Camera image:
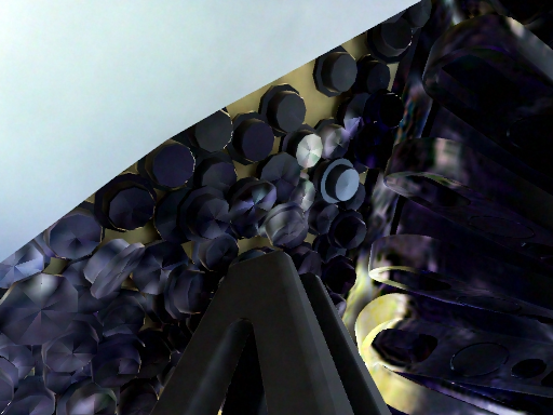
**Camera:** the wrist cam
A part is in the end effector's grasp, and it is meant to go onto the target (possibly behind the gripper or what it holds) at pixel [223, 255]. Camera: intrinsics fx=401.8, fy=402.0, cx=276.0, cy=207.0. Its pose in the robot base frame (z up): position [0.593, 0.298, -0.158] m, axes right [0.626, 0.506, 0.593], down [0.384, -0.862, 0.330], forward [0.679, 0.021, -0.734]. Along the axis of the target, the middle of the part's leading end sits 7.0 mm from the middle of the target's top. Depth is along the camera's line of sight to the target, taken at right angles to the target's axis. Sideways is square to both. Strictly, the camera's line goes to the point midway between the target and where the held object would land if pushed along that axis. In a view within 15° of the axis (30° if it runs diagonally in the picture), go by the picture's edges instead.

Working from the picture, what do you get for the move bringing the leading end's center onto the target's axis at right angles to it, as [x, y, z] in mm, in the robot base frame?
[-3.6, 0.4, 0.0]
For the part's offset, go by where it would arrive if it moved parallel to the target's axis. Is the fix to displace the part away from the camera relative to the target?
No
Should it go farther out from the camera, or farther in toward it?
Farther in toward the camera, 3.6 mm.
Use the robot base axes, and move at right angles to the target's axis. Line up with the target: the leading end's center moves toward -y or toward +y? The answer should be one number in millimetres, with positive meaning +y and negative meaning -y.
0.4
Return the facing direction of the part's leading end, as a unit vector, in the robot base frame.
[0.00, 0.04, -1.00]
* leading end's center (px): (247, 274)
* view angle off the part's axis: 46°
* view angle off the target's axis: 40°
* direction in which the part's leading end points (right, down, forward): [-0.58, -0.37, 0.73]
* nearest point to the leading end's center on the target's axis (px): (238, 268)
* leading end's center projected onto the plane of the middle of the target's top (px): (232, 261)
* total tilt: 2°
